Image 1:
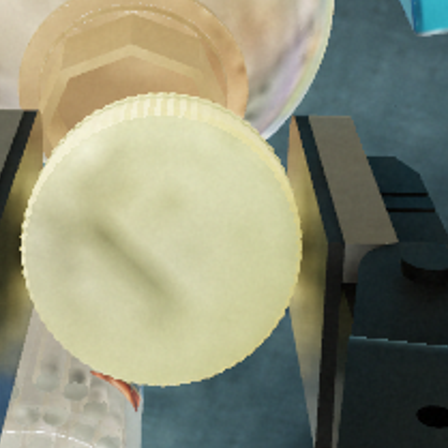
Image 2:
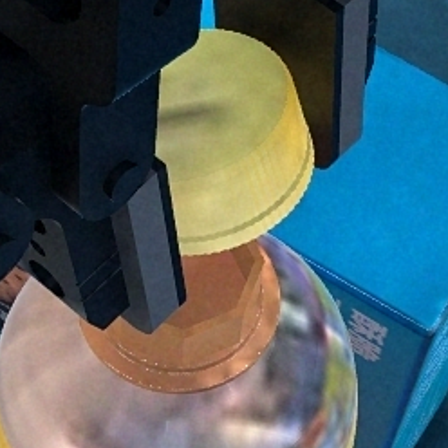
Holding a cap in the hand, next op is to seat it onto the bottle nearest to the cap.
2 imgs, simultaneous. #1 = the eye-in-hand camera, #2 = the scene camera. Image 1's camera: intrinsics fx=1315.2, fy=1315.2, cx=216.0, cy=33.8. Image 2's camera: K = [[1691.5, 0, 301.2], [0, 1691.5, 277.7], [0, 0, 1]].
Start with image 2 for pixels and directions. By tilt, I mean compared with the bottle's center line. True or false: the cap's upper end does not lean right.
true
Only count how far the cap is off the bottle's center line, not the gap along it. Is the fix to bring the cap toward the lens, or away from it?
Toward the lens, 3.0 mm.
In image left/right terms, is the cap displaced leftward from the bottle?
No
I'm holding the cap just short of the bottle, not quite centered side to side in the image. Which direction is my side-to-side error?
Rightward.
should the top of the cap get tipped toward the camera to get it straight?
yes
